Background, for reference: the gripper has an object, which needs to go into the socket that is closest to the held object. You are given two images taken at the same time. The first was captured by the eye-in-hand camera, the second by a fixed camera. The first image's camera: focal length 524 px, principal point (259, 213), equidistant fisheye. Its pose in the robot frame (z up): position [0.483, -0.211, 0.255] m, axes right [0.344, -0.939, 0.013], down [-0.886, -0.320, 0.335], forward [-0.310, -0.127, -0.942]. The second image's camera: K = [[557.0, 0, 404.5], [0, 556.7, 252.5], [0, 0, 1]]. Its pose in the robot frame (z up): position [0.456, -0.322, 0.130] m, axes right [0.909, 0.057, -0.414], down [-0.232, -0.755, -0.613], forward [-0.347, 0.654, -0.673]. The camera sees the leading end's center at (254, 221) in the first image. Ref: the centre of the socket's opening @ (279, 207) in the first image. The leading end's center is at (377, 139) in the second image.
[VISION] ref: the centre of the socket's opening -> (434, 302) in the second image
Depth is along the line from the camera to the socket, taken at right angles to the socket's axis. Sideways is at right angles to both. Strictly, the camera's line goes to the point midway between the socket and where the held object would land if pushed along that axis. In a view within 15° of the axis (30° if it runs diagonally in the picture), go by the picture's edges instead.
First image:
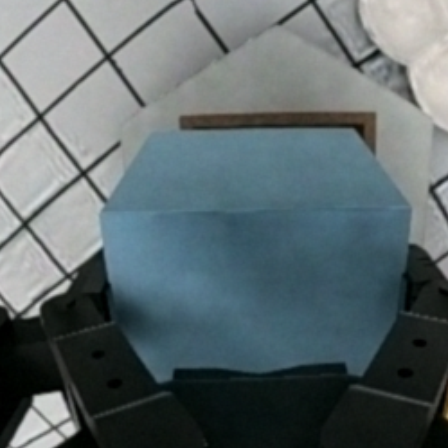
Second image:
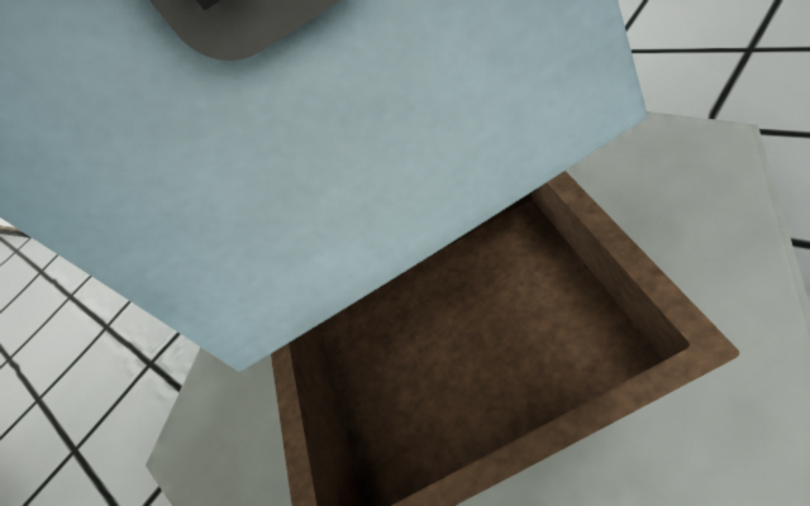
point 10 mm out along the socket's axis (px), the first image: (280, 215)
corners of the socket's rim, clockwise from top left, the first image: (190, 127), (365, 123), (358, 279), (201, 284)
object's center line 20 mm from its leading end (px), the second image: (317, 56)
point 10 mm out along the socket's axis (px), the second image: (416, 276)
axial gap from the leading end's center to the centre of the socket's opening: 37 mm
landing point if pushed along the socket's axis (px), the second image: (446, 255)
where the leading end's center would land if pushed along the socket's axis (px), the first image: (253, 192)
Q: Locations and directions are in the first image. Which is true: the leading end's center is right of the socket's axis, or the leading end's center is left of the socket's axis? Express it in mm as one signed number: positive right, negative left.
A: -11
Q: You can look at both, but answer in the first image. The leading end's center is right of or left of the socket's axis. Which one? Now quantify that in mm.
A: left, 11 mm
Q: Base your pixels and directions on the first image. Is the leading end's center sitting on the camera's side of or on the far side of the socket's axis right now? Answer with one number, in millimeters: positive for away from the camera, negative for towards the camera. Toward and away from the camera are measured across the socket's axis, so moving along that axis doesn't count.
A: -8
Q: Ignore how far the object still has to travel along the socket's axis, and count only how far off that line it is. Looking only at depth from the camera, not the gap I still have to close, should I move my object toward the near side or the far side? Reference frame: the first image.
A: Toward the far side.
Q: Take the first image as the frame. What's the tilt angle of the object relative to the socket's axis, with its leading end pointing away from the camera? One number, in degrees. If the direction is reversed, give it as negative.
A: -4
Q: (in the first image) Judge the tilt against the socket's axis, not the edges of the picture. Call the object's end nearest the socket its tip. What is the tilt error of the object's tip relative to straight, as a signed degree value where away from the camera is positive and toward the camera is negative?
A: -4°
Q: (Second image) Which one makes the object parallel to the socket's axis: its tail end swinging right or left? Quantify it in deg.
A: right, 4°
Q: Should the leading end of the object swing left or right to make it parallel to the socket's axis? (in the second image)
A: left
